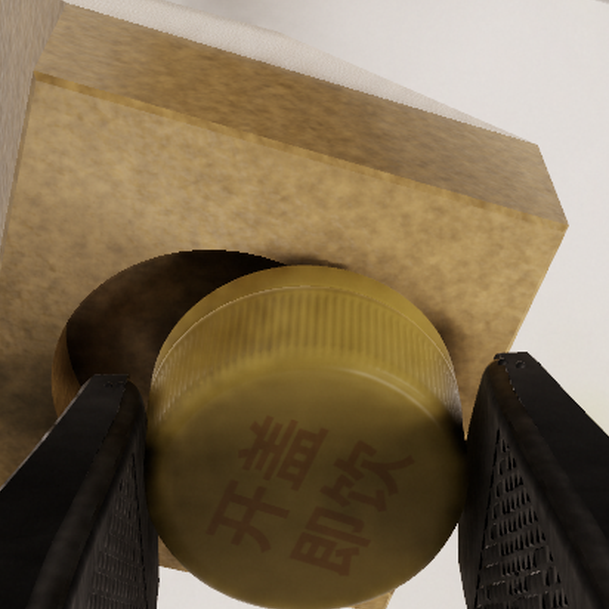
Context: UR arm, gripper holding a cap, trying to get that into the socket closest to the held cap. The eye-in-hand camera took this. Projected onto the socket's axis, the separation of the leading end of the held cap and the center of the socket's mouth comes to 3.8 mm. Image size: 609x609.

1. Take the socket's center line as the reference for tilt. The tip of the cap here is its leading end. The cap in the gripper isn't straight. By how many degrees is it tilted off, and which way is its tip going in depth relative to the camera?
2.1°, tip away from the camera

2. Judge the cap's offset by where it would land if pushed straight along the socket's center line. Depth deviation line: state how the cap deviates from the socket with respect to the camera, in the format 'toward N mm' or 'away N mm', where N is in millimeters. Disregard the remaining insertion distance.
toward 2.6 mm

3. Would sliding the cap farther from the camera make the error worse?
No

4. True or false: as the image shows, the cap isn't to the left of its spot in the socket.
True

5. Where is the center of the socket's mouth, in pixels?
[216, 395]

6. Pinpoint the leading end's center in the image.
[304, 399]

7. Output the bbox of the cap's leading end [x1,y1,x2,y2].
[151, 264, 454, 518]

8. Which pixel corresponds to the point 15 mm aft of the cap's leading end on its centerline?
[306, 488]

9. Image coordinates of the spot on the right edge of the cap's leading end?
[454, 406]

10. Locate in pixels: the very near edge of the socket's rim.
[220, 249]

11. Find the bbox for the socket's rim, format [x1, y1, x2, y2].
[51, 249, 379, 519]

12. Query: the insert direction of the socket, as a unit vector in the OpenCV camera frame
[-0.02, -0.58, 0.82]

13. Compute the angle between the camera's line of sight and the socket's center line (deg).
35.1 deg

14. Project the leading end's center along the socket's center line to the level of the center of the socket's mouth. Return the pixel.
[303, 379]
